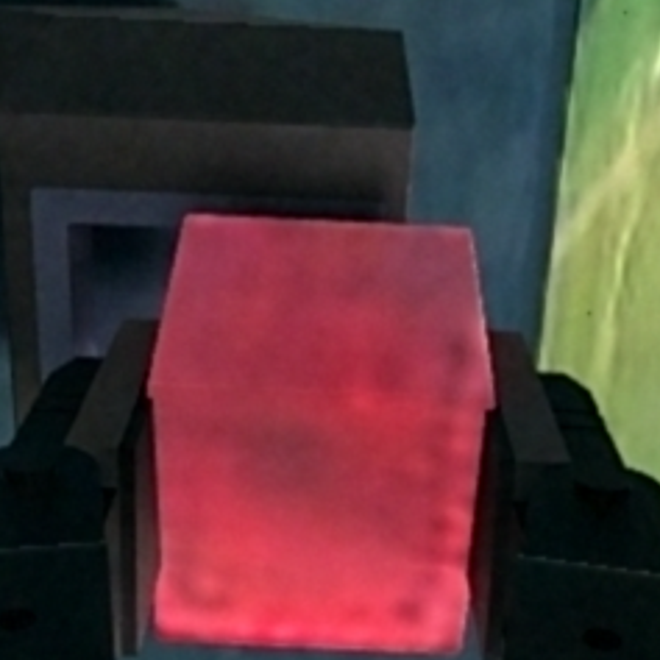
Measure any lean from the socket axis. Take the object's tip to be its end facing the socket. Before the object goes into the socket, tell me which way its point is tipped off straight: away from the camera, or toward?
Toward
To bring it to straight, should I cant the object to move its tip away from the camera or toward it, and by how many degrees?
Tip away from the camera, 5.6°
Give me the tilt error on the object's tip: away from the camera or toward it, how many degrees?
Toward the camera, 5.6°
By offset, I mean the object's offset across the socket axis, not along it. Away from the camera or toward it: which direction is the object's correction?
Away from the camera.
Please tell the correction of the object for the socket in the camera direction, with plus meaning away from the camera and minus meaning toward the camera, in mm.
+6.9 mm
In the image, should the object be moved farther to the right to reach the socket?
No
